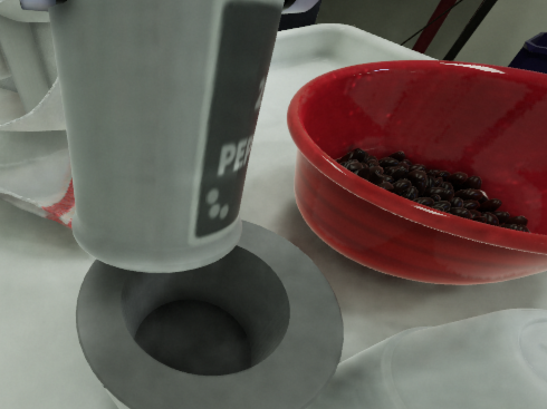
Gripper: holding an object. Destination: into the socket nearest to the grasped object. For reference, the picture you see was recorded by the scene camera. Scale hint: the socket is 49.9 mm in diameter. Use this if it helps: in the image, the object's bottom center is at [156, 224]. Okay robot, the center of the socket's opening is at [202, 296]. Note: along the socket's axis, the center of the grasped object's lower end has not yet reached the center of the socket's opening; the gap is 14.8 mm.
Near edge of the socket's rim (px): [200, 375]
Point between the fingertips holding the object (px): [164, 7]
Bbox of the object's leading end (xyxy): [73, 192, 239, 274]
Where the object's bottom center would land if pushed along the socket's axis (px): [157, 260]
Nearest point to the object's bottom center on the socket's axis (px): [209, 262]
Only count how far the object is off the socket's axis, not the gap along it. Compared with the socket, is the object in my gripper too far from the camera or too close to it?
It's too far from the camera.
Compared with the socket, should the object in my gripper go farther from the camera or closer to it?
It should go closer to the camera.
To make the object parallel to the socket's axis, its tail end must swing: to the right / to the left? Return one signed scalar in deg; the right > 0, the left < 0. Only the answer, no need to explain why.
-2
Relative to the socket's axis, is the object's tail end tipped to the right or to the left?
Right
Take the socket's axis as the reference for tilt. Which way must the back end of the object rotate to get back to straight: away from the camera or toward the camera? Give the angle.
Toward the camera, 13°
